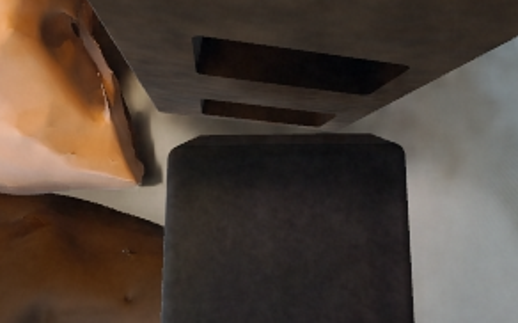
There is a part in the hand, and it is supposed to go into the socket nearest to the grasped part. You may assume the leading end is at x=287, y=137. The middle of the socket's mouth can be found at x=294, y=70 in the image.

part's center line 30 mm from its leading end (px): x=287, y=273
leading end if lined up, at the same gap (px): x=288, y=138
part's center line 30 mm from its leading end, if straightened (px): x=274, y=282
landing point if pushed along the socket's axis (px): x=293, y=68
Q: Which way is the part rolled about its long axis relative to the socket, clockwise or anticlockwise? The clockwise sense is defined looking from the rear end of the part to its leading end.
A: anticlockwise
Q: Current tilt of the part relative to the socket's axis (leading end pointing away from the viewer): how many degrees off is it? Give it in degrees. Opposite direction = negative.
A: -13
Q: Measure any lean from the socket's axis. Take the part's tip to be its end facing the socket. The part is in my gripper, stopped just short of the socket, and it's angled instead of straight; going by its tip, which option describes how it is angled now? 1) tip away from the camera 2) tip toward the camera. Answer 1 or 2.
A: 2
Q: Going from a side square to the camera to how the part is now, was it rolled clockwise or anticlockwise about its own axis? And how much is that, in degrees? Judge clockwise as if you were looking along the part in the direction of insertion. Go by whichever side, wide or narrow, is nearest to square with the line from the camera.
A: clockwise, 1 deg
